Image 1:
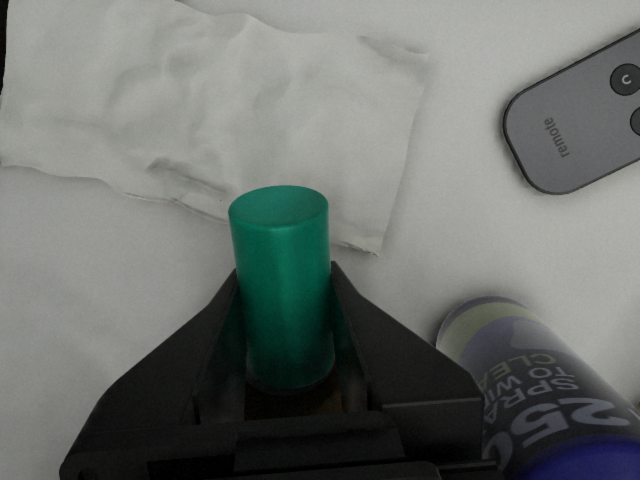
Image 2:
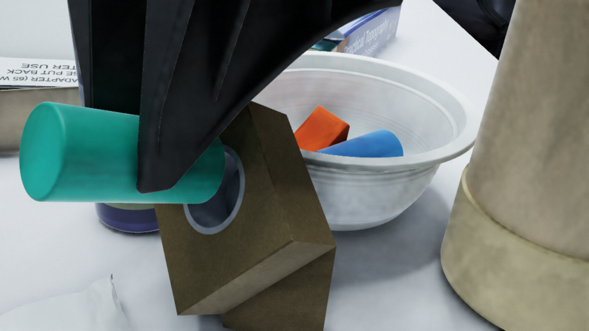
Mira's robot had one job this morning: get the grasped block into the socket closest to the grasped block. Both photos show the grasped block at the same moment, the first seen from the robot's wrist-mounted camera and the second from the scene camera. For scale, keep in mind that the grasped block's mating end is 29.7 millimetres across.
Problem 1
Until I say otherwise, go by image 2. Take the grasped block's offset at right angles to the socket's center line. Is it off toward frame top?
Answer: Yes
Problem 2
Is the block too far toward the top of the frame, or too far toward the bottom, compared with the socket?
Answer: Too far toward the top
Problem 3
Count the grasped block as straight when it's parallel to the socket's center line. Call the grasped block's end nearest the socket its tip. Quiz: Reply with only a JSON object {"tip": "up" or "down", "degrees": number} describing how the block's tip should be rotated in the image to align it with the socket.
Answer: {"tip": "down", "degrees": 7}
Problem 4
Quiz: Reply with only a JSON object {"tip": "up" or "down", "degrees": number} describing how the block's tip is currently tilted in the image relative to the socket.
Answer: {"tip": "up", "degrees": 7}
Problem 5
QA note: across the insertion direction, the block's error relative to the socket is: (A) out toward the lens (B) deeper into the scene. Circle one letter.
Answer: B
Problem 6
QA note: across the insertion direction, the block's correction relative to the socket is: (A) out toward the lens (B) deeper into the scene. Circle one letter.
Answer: A
